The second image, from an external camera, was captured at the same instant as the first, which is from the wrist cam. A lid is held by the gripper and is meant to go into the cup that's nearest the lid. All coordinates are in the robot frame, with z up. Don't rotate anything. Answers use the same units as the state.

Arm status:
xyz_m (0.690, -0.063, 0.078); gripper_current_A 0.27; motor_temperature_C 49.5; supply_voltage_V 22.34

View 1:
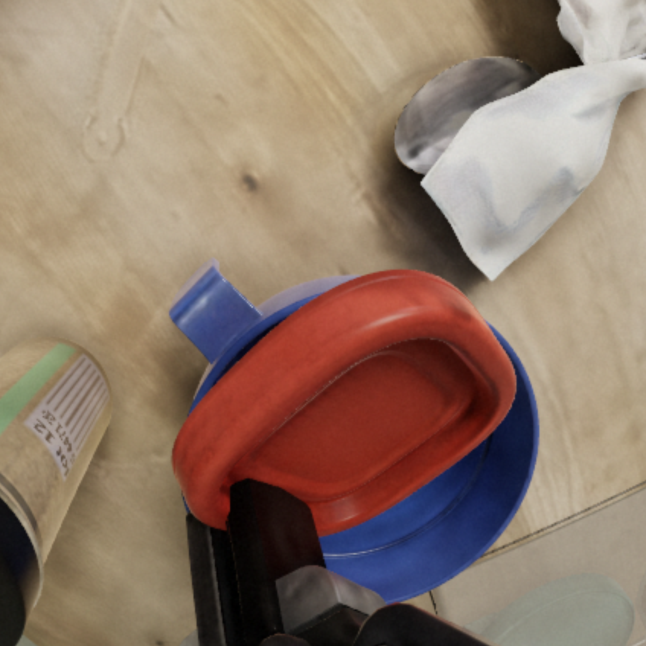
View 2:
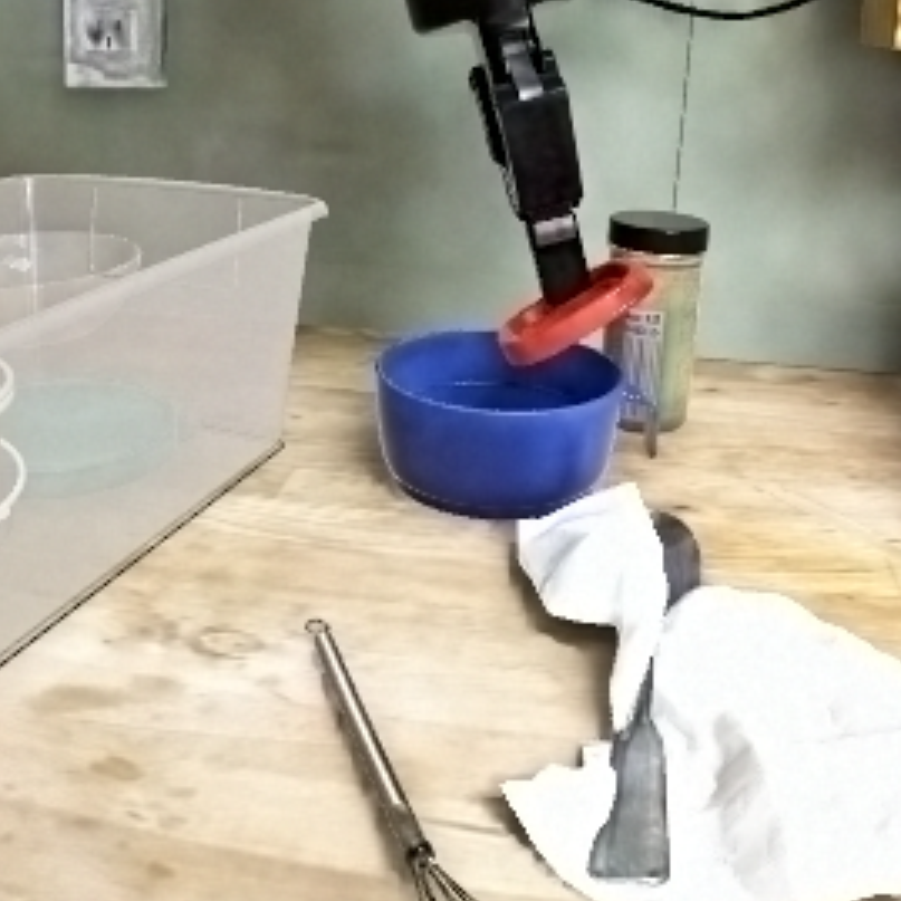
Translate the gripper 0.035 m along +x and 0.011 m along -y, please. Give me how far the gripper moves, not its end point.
(0.035, -0.011, 0.000)
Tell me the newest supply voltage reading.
22.34 V
